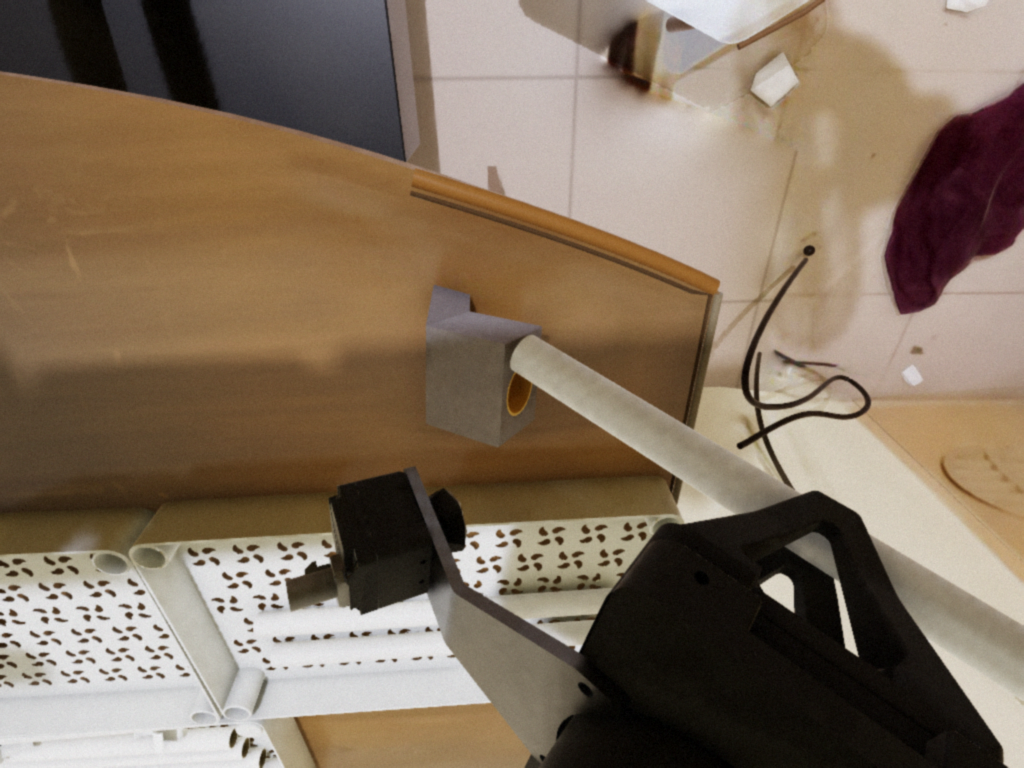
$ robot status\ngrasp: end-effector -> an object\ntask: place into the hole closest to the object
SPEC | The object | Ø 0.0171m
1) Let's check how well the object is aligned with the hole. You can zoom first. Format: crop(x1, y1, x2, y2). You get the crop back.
crop(420, 290, 670, 540)
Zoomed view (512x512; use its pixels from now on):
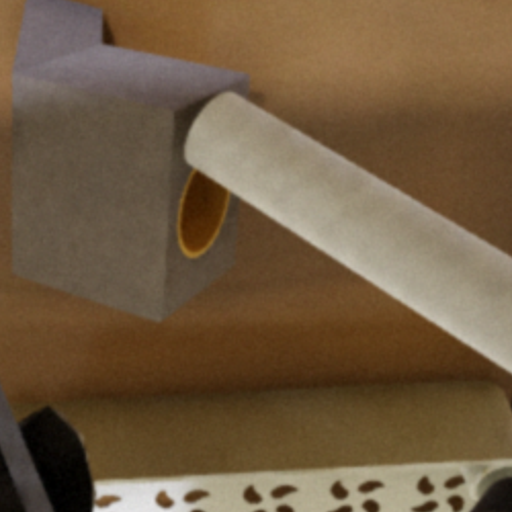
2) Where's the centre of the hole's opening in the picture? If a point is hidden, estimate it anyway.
(205, 204)
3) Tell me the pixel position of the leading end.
(212, 129)
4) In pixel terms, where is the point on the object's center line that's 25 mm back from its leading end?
(310, 190)
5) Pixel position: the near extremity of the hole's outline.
(183, 200)
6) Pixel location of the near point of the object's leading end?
(193, 122)
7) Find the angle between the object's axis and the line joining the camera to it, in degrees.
62.6
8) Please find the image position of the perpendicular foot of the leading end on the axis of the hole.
(220, 208)
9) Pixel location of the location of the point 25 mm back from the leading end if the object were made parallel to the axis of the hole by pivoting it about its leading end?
(326, 155)
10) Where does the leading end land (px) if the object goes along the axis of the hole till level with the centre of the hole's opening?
(196, 125)
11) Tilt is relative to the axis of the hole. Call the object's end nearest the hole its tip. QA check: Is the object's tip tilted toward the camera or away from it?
The tip is tilted 2.6° away from the camera.
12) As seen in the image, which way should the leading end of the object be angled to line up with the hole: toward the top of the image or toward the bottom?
bottom
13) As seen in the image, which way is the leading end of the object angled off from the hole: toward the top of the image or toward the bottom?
top
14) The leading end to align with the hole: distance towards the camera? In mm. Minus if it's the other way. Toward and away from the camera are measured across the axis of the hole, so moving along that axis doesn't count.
-13.5
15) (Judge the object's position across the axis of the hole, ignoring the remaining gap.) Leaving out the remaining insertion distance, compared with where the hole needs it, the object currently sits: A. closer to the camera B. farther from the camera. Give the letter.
A
